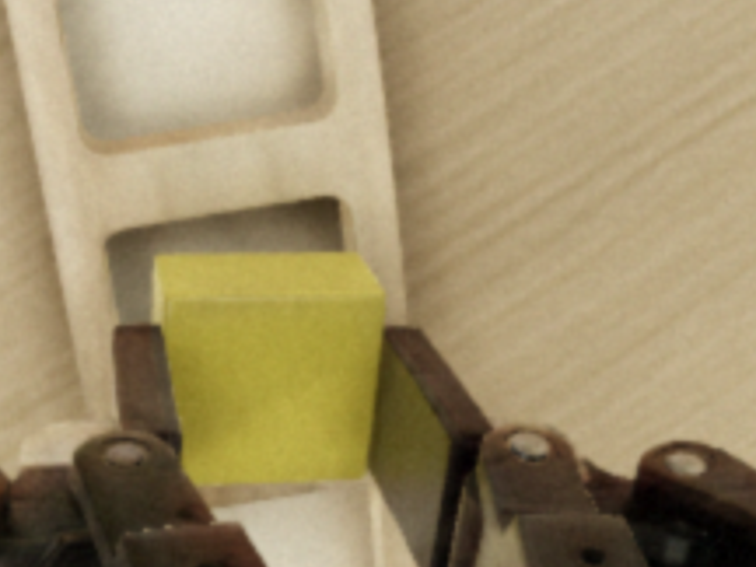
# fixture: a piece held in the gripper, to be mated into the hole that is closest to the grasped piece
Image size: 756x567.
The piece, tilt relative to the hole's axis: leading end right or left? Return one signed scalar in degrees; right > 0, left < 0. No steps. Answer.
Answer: -1

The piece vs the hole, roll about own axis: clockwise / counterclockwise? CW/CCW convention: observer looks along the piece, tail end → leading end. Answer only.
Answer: Clockwise

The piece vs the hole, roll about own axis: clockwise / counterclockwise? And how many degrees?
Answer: 10° clockwise

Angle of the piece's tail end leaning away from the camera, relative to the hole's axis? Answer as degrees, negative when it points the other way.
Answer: 4

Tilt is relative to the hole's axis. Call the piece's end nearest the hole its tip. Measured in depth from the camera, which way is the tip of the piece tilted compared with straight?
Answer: Toward the camera

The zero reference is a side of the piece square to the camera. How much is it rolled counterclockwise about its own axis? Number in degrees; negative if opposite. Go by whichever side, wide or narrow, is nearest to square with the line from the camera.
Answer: -23

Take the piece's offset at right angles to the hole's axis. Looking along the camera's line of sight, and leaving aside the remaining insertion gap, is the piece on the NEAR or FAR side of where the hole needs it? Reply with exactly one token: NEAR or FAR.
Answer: FAR
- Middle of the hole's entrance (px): (242, 330)
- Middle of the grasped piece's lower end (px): (252, 345)
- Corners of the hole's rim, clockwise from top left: (98, 233), (350, 192), (373, 420), (139, 459)
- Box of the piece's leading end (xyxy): [148, 250, 360, 434]
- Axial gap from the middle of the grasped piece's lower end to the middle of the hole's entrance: 4.9 mm
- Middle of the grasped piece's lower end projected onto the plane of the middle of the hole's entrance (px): (249, 334)
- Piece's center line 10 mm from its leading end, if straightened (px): (261, 369)
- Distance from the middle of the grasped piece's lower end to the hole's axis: 1.3 mm
